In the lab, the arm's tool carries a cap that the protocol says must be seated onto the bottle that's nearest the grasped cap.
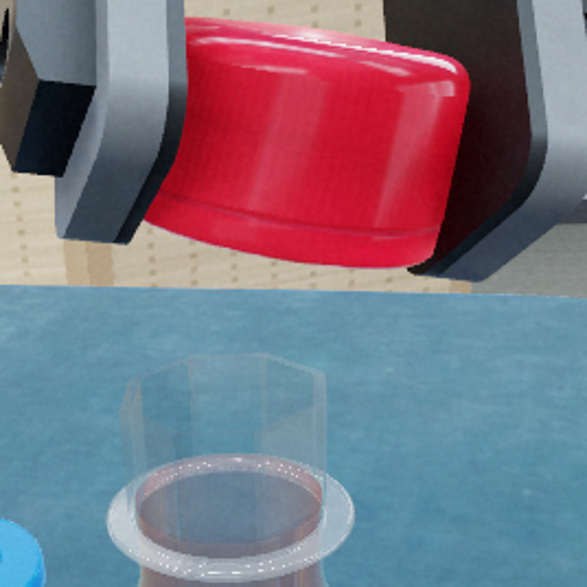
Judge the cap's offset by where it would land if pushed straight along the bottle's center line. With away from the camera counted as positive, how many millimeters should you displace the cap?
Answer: 12 mm
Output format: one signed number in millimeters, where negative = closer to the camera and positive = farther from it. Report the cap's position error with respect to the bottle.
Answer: -12
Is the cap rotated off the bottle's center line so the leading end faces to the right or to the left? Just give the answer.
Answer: Left
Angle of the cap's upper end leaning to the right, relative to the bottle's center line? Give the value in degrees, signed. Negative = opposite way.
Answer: +14
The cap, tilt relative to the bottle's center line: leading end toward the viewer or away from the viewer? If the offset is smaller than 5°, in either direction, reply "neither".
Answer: neither
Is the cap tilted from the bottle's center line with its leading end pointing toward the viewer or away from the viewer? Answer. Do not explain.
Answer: Toward
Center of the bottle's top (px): (223, 391)
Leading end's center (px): (271, 224)
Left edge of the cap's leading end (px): (118, 198)
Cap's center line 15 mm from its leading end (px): (308, 67)
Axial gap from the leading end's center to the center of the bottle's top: 23 mm
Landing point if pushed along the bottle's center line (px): (274, 432)
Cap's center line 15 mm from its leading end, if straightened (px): (269, 68)
